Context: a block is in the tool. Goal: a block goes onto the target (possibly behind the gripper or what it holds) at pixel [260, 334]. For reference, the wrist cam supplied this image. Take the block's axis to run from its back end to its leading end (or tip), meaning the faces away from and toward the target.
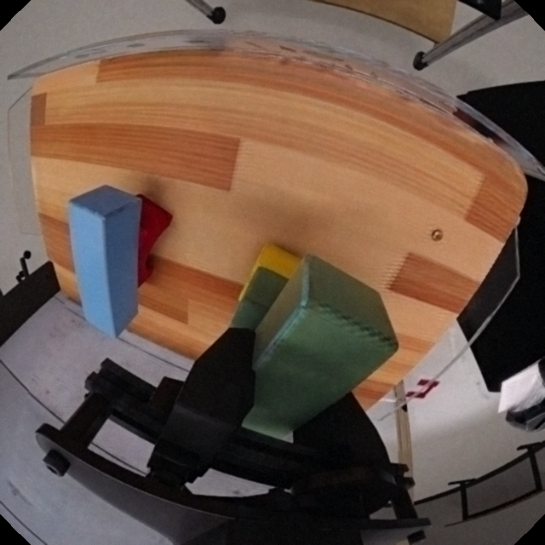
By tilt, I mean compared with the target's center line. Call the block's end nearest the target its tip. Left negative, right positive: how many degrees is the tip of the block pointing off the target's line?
-3°
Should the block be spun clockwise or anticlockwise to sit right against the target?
anticlockwise
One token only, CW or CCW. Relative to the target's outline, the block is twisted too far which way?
CW
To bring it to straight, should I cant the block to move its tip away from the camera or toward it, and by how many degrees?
Tip toward the camera, 5°
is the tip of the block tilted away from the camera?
yes
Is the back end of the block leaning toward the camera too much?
Yes
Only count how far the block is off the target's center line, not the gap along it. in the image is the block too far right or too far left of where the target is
too far right
